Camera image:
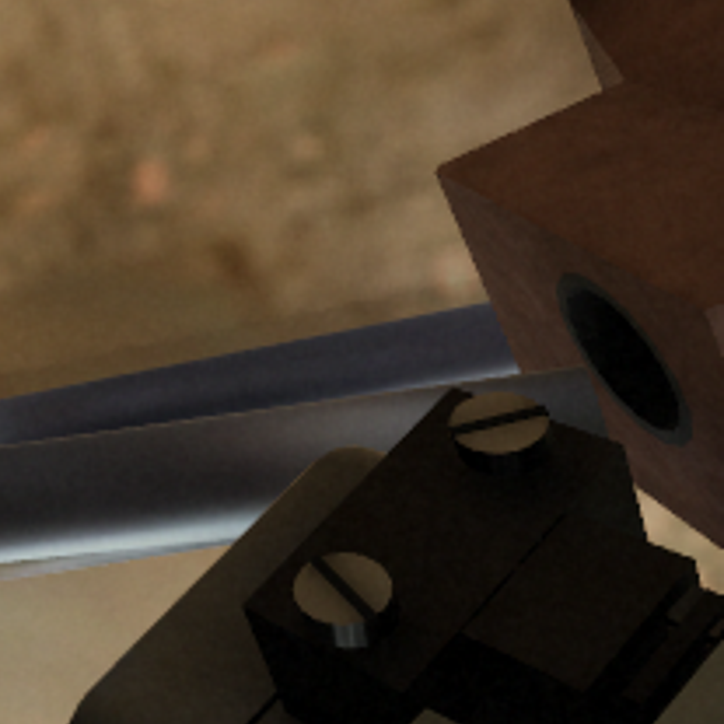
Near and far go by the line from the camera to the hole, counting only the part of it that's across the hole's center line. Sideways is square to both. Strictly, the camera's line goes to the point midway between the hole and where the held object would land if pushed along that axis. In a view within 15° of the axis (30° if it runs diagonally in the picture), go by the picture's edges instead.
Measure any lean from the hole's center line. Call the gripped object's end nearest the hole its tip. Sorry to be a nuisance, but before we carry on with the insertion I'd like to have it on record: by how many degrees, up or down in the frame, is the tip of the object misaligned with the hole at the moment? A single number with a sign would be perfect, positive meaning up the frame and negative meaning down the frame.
-16.9°
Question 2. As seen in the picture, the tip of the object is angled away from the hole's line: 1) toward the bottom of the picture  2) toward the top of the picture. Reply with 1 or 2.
1
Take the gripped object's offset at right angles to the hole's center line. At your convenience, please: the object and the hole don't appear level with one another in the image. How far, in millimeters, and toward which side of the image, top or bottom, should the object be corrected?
Toward the top, 4.7 mm
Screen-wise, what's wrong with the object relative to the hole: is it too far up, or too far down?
It's too far down on the screen.
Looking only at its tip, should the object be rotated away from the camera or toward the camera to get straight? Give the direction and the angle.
Away from the camera, 15.6°
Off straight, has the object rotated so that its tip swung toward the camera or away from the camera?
Toward the camera
